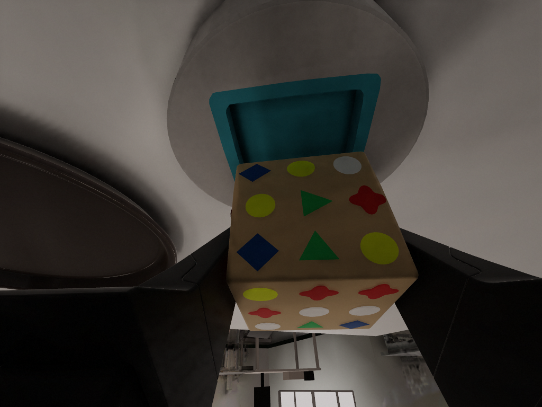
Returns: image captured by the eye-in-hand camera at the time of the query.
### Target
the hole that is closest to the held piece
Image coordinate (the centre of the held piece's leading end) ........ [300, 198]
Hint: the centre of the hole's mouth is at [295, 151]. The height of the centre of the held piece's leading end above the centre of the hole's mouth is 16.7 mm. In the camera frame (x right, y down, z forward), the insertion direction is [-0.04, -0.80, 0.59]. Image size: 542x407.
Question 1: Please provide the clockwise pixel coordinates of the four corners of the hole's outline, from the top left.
[221, 105], [366, 85], [346, 182], [248, 193]
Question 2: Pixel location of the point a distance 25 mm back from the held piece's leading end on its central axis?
[305, 239]
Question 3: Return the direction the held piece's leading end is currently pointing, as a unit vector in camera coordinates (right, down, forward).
[-0.01, -0.75, 0.66]
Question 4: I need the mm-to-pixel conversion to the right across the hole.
2.0
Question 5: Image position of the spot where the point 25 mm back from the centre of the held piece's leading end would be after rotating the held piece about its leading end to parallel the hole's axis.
[307, 241]
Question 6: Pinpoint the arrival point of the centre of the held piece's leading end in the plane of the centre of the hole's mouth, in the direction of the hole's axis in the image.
[297, 175]
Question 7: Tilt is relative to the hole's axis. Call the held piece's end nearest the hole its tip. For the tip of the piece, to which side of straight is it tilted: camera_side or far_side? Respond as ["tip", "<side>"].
["tip", "far_side"]
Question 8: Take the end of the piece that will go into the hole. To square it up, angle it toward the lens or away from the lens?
Toward the lens
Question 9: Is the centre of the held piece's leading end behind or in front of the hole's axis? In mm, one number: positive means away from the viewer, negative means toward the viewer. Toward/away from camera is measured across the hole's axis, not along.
18.0
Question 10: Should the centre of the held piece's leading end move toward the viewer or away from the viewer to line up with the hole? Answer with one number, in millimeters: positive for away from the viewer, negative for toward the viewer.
-18.0
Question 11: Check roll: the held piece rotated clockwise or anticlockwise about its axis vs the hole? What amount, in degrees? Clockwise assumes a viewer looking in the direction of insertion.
0°
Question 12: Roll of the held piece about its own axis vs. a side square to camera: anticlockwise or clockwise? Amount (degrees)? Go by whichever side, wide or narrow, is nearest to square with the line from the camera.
3° clockwise
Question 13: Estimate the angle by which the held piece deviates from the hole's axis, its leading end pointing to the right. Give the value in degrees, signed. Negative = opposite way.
1
